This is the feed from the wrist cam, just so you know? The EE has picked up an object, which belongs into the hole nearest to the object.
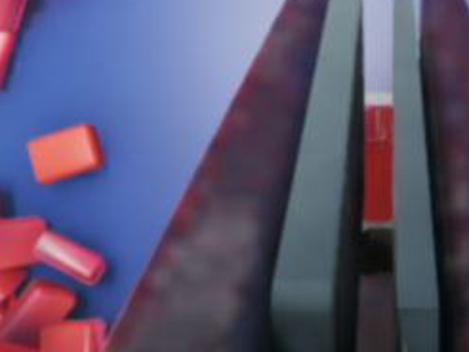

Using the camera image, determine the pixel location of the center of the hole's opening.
(379, 251)
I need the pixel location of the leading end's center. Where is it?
(378, 201)
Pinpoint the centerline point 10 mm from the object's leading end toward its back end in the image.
(377, 132)
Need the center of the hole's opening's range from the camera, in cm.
9.3 cm
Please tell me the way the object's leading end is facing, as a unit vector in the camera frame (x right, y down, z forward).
[0.00, 0.84, 0.54]
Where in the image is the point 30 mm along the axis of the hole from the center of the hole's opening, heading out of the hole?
(372, 11)
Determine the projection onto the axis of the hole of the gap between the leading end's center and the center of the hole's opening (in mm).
7 mm
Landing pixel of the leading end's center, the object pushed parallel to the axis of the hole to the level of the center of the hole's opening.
(379, 251)
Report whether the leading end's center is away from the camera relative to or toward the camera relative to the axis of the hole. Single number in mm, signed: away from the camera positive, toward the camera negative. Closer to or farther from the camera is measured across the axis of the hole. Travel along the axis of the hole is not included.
0
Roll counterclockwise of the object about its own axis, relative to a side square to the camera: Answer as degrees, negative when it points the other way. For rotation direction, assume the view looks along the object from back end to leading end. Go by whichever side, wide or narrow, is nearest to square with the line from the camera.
-1.8
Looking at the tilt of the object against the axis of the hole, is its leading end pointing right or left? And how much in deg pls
Left, 0.7°
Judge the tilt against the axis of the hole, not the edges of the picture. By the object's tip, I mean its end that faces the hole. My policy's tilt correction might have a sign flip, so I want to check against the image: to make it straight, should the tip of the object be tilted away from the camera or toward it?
The tip should be tilted toward the camera.
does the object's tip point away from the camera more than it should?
yes
